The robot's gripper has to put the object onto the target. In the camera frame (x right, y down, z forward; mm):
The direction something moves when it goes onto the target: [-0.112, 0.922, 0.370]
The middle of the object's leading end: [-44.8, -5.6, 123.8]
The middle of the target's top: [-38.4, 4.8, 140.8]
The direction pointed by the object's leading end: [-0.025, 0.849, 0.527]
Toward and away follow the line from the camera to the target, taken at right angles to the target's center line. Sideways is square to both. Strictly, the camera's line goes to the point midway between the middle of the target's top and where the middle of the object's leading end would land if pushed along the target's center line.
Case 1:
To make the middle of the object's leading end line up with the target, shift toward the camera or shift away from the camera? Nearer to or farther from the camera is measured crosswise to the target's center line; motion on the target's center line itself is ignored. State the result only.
away
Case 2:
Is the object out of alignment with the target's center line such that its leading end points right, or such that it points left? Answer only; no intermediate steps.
right
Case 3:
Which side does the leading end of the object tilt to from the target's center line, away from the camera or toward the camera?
away
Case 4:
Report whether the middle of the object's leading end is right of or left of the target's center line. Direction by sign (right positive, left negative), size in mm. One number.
-11.2
